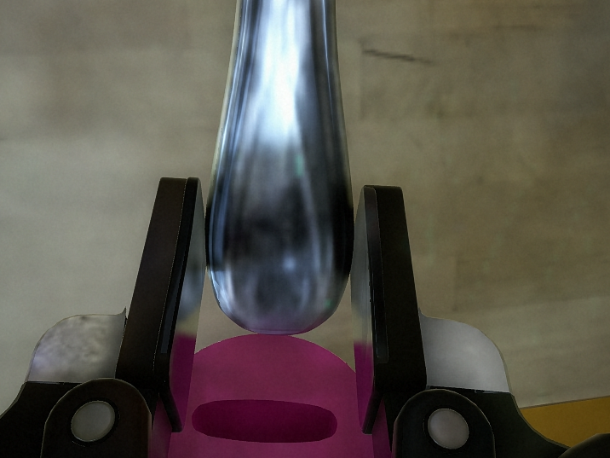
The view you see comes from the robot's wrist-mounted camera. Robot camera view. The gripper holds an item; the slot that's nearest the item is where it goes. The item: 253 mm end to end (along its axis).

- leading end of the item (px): [276, 332]
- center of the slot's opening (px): [264, 420]
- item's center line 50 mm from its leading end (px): [284, 94]
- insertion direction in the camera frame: [-0.06, 0.79, 0.61]
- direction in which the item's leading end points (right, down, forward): [-0.05, 0.88, 0.48]
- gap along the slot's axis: 22.3 mm
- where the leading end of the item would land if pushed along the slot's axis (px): [272, 398]
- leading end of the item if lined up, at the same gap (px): [267, 354]
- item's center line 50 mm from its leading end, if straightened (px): [287, 112]
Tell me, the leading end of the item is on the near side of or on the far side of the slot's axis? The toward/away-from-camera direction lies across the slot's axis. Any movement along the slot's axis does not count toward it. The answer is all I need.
far side
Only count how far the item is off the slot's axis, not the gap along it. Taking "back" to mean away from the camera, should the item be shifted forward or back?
forward
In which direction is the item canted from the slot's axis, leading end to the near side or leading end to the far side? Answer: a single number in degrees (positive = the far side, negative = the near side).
-8.9
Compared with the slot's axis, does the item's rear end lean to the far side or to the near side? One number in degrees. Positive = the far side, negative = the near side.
8.9
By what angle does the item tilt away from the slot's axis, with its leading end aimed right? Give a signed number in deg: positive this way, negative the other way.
0.5
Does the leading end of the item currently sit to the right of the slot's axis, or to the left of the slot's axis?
right
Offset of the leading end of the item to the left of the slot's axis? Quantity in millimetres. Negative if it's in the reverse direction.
-1.6
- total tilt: 8.9 degrees
